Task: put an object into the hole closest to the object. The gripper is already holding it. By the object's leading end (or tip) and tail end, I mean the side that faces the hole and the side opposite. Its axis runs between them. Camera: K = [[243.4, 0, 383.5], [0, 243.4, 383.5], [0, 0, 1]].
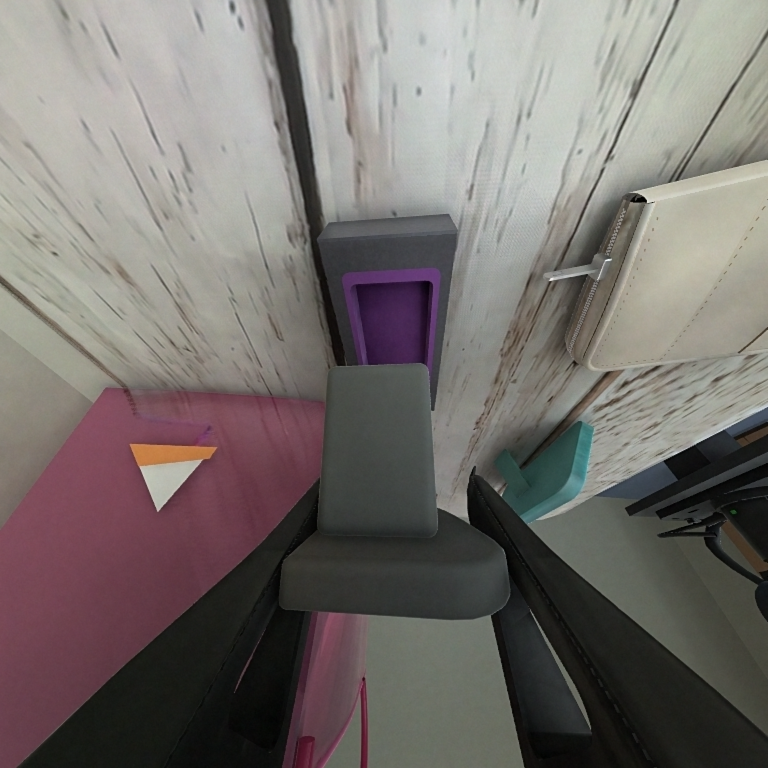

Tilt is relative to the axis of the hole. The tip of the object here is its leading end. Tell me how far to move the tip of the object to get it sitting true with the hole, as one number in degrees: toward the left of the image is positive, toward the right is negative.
-3°
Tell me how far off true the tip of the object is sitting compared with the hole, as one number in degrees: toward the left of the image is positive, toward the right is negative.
3°
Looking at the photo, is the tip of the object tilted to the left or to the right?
To the left.
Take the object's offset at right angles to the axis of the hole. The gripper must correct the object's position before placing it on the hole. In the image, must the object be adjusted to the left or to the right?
To the right
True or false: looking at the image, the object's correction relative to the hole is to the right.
True
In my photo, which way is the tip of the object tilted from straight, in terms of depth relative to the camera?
Toward the camera
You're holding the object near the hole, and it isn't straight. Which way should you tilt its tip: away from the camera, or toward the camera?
away
